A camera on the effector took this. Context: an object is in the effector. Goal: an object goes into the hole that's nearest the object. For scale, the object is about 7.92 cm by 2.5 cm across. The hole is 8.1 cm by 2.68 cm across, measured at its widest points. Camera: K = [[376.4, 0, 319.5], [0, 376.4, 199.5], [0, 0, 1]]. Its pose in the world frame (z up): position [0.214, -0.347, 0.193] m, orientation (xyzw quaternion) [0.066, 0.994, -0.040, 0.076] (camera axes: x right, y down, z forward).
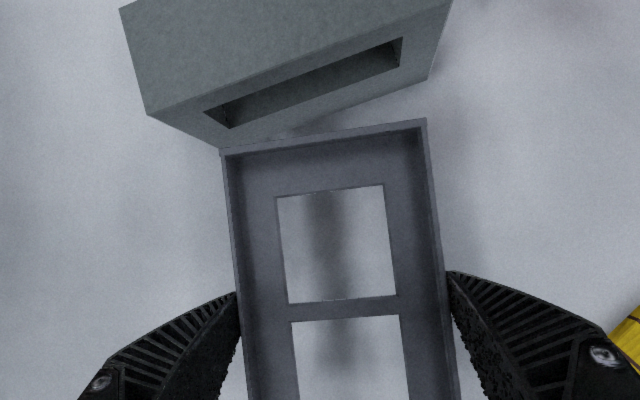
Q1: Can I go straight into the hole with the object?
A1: No. Tilt the object's rear end 11 degrees right and 4 degrees towards the camera, pivoting on its leading end. Then slide it straight in.
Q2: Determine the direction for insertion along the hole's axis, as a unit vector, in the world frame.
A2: [0.18, -0.98, 0.00]
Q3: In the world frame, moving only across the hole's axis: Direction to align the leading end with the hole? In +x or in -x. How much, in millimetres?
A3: +x, 0.3 mm
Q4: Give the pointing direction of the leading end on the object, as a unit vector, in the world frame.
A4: [-0.01, -1.00, 0.06]
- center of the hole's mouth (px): (305, 88)
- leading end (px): (322, 139)
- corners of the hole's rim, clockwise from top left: (202, 111), (403, 36), (399, 66), (229, 129)
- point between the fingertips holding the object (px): (342, 267)
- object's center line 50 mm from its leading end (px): (337, 261)
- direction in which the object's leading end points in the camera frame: [-0.12, -0.99, 0.03]
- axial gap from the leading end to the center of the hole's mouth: 22.7 mm
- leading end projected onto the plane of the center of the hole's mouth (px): (306, 87)
